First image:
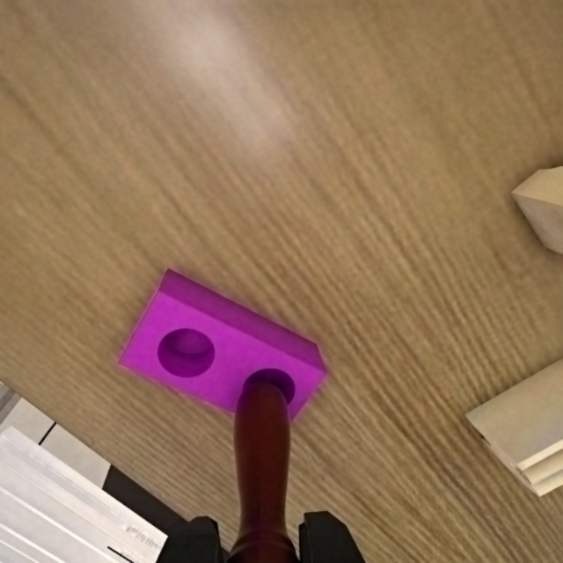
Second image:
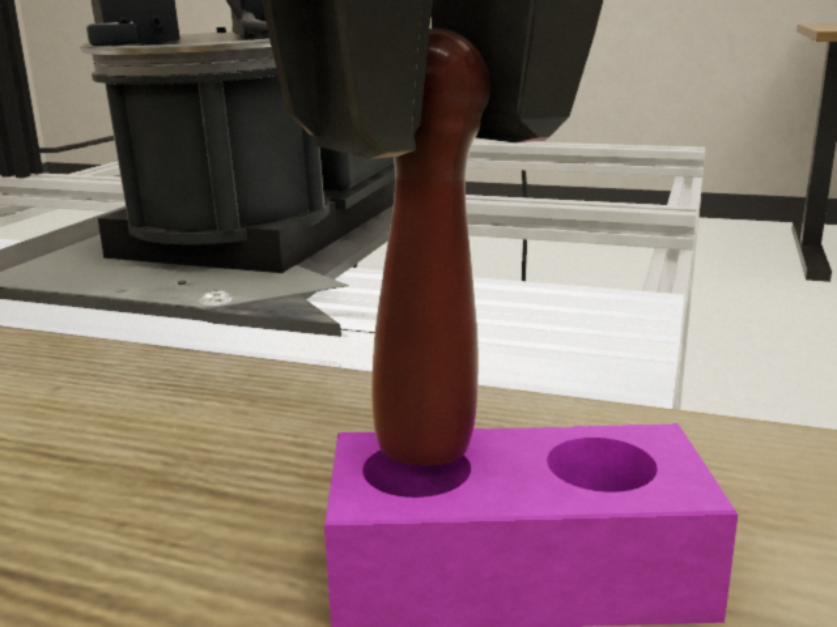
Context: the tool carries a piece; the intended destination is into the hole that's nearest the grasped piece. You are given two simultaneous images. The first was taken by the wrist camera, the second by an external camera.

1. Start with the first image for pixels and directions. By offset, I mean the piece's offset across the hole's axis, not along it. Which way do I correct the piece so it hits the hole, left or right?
right

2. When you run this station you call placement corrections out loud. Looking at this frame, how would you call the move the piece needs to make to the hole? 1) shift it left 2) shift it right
2

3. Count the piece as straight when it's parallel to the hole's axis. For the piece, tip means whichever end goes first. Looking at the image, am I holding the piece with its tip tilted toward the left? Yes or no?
No

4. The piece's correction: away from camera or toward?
Toward the camera.
